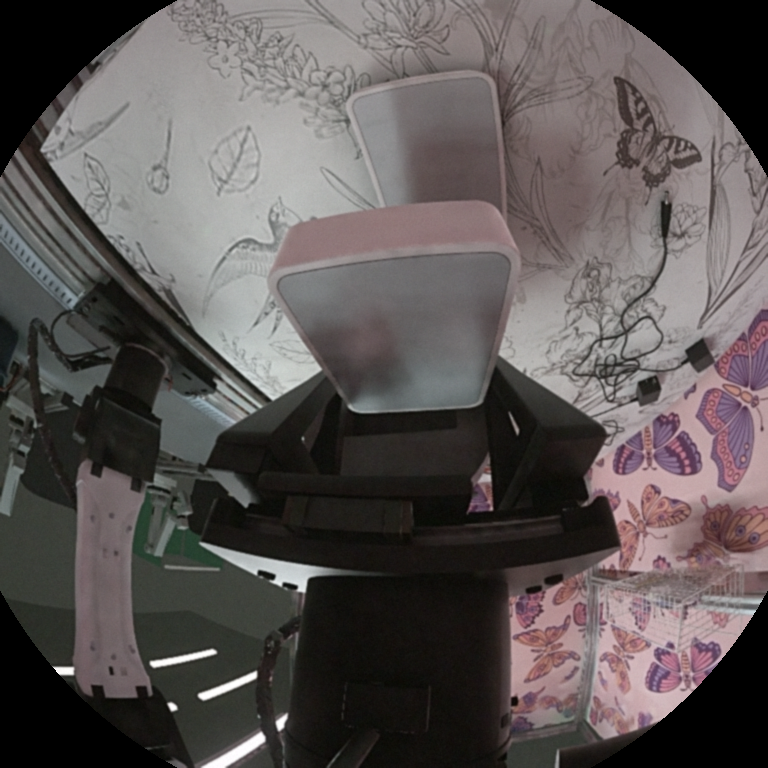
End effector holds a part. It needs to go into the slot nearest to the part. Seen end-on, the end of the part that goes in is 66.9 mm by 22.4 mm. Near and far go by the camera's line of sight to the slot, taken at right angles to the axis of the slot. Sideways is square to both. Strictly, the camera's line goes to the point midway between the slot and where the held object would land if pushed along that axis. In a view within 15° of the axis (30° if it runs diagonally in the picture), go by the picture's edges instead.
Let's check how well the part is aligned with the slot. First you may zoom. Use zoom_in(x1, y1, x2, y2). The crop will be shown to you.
zoom_in(210, 150, 580, 520)
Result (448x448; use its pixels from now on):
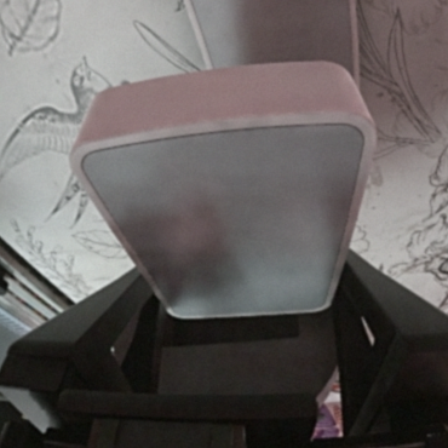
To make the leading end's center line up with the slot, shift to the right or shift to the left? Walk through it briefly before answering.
Leading end at (249, 292), slot at (221, 316)
Gap along the axis ≈ 17.6 mm
Pushed straight in, it lands at (256, 309)
Its miss has a component of 33.8 px to the right
Scale that way ≈ 2.1 px/mm
Offset = 33.8 / 2.1 = 16.1 mm
Final answer: left
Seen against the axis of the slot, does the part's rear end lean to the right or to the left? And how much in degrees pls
4 deg right
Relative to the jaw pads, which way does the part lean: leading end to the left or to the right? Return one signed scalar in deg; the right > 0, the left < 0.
1
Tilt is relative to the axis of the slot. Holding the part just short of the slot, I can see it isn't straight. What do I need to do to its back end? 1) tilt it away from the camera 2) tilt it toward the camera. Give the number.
1
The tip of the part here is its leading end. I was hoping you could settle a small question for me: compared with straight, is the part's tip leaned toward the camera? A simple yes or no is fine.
No
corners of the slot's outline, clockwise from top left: (155, 297), (294, 282), (299, 336), (150, 347)
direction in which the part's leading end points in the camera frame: [0.17, 0.44, 0.88]
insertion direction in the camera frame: [0.27, 0.48, 0.84]
